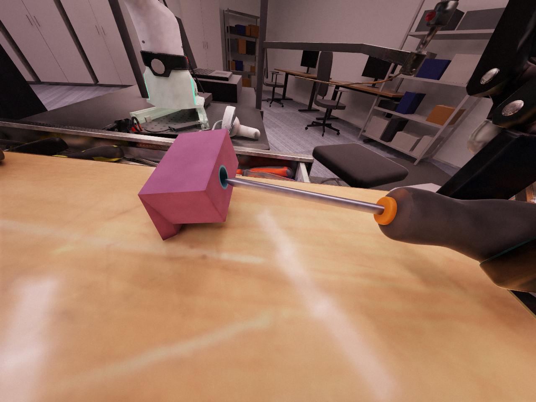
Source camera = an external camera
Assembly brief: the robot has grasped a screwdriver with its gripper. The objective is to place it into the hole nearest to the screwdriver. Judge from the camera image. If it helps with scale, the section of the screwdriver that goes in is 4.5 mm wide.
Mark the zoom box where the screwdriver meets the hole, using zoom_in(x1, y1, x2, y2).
zoom_in(190, 130, 290, 230)
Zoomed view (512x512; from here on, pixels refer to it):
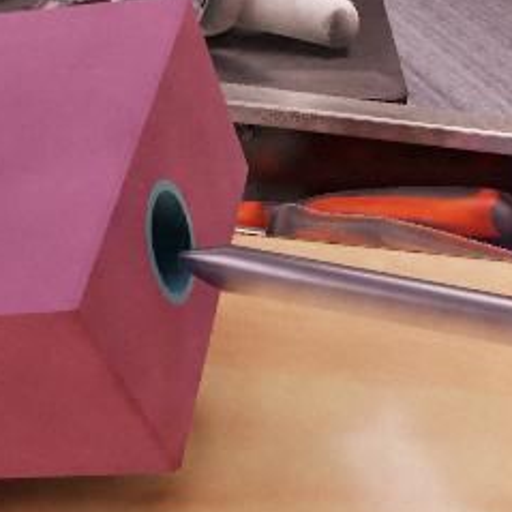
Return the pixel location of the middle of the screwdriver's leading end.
x=180, y=258
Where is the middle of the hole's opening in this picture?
x=172, y=242
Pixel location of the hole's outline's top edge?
x=167, y=189
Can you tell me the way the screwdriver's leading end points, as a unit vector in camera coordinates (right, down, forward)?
[-0.98, -0.20, 0.09]
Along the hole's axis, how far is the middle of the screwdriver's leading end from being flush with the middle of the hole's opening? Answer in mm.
1.6 mm
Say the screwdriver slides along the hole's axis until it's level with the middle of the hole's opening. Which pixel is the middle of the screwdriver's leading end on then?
x=163, y=260
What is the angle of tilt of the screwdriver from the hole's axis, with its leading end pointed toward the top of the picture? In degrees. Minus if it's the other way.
15
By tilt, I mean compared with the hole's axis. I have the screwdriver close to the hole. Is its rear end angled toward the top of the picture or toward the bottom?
Bottom
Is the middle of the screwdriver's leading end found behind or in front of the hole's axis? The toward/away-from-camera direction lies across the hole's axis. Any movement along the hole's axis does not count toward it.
in front
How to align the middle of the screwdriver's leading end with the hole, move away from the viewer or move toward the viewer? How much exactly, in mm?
2.6 mm away
